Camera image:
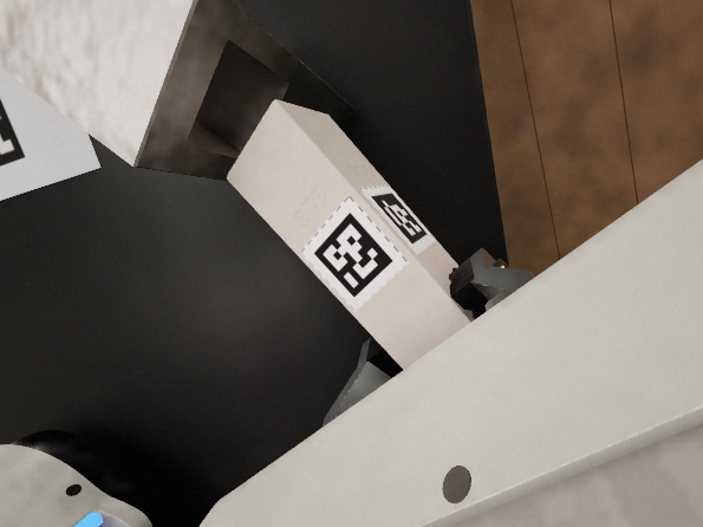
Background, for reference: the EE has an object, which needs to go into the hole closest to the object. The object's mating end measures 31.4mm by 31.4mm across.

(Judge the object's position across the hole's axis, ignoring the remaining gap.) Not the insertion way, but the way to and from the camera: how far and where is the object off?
3.6 mm too far from the camera
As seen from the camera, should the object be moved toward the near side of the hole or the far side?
near
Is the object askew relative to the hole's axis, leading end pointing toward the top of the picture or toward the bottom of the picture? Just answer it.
up
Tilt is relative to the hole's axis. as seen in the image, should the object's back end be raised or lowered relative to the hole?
it should be raised.
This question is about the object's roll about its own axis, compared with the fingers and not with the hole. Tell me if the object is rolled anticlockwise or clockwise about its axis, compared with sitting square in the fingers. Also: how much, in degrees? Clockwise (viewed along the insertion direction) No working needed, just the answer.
anticlockwise, 1.4°
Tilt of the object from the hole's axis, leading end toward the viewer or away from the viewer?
toward
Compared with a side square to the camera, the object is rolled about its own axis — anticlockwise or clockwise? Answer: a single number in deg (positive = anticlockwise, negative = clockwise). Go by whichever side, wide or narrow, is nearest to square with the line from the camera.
+24.8
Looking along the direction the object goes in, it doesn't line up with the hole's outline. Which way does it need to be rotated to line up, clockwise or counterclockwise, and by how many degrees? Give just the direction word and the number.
clockwise 9.1
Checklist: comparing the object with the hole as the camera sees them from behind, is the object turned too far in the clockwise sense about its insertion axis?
No
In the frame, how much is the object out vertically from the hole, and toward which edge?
1.1 mm, toward the bottom edge
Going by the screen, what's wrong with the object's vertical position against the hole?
It's low
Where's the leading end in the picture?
x=279, y=143
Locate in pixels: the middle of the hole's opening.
x=242, y=111
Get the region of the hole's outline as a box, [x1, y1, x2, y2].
[184, 38, 290, 162]
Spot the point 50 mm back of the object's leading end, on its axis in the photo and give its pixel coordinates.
x=376, y=252
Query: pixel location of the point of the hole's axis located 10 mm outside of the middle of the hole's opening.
x=266, y=129
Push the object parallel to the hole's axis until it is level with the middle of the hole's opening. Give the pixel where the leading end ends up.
x=246, y=119
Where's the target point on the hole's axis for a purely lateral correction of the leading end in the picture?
x=275, y=136
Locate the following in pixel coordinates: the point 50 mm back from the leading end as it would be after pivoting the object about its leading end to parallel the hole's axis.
x=394, y=230
